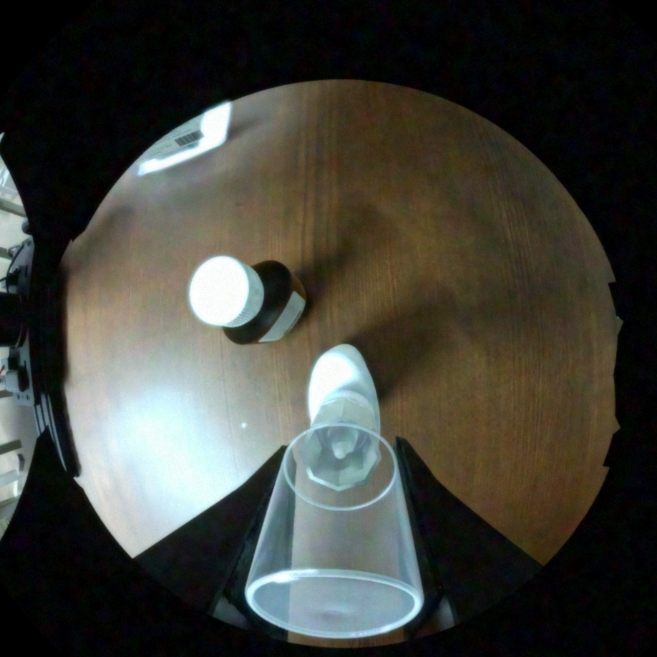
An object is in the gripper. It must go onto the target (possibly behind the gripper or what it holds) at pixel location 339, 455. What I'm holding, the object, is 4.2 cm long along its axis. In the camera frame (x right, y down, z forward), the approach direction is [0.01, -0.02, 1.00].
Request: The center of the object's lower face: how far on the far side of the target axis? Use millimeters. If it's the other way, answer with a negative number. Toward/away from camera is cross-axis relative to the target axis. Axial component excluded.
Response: -0.4
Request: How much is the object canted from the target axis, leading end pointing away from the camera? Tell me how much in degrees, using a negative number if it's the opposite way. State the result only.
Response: -13
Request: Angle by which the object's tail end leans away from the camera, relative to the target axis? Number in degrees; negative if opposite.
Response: 13
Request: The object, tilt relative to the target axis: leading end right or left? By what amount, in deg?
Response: 2 degrees left
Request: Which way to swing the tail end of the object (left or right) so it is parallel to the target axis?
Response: left
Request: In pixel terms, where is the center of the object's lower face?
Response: (340, 470)
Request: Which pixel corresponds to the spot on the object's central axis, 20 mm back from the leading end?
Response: (337, 525)
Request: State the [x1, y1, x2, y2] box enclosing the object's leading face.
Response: [283, 422, 397, 509]
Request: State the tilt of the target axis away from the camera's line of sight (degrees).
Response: 23
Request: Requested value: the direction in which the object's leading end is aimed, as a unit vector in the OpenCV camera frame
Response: [-0.01, -0.24, 0.97]
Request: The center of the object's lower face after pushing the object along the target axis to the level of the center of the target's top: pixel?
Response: (341, 454)
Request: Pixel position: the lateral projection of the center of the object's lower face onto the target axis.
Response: (337, 471)
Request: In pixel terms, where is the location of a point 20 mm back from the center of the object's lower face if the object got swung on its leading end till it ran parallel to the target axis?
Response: (335, 510)
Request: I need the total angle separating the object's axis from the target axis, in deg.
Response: 13
